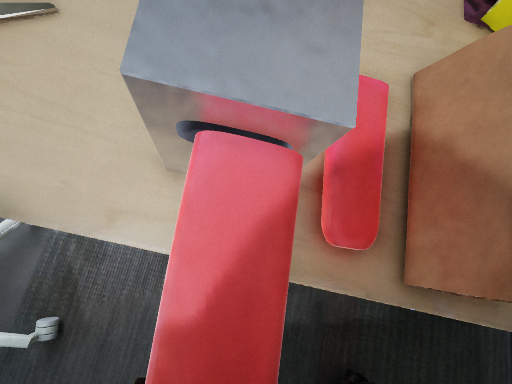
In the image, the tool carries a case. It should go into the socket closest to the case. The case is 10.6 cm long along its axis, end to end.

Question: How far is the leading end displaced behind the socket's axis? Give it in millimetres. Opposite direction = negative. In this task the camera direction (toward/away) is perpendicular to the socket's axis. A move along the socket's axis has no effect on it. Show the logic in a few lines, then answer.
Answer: Leading end at [249, 151], socket at [235, 141]
Gap along the axis ≈ 4.2 mm
Pushed straight in, it lands at [251, 141]
Its miss has a component of 2.8 px toward the viewer
Scale that way ≈ 0.99 px/mm
Offset = 2.8 / 0.99 = 2.8 mm
=> -2.8
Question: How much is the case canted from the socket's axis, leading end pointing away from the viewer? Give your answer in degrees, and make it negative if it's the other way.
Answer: 7
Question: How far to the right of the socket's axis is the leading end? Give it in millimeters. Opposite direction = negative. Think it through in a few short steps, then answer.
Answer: Leading end at [249, 151], socket at [235, 141]
Gap along the axis ≈ 4.2 mm
Pushed straight in, it lands at [251, 141]
Its miss has a component of 15.8 px to the right
Scale that way ≈ 2.52 px/mm
Offset = 15.8 / 2.52 = 6.3 mm
=> 6.3
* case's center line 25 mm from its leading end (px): [240, 212]
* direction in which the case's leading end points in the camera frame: [0.13, -0.93, 0.34]
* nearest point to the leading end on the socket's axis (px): [233, 151]
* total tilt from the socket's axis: 7 deg
